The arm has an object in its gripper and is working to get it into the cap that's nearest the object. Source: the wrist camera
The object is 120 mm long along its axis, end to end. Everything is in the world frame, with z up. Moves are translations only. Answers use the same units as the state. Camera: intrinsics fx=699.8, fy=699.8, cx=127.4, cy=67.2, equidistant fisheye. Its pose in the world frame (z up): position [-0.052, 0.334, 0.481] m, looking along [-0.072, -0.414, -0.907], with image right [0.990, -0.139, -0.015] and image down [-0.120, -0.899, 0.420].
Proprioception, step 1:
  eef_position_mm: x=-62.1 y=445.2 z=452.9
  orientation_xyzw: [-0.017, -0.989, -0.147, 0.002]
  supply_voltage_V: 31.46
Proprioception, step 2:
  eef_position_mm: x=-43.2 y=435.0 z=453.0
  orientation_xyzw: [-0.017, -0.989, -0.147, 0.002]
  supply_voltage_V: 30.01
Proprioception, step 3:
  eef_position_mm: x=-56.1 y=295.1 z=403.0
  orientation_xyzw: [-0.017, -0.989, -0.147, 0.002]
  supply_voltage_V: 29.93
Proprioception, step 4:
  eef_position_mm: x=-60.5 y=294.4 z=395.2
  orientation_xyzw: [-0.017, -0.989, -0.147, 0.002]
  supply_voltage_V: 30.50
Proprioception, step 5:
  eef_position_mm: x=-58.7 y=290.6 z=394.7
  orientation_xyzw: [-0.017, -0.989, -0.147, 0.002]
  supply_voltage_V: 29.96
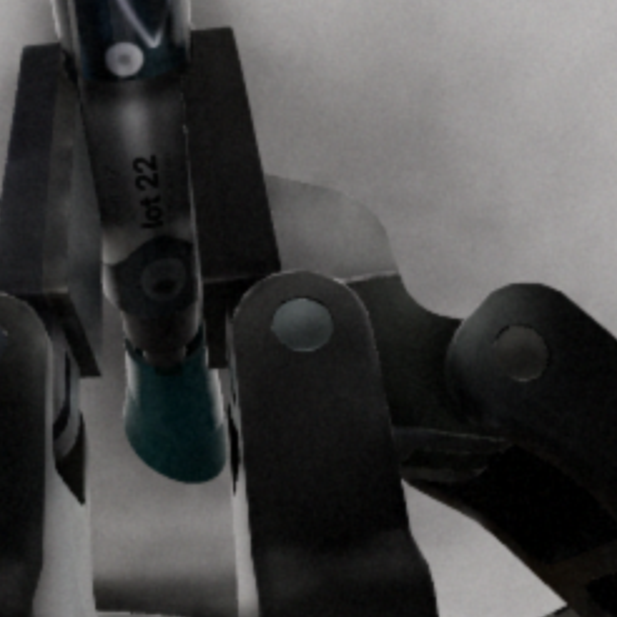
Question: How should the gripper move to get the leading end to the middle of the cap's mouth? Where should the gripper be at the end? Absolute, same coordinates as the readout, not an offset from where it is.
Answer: x=-59.4 y=289.6 z=385.0

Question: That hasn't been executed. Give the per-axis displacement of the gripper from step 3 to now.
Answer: x=-2.6 y=-4.5 z=-8.3
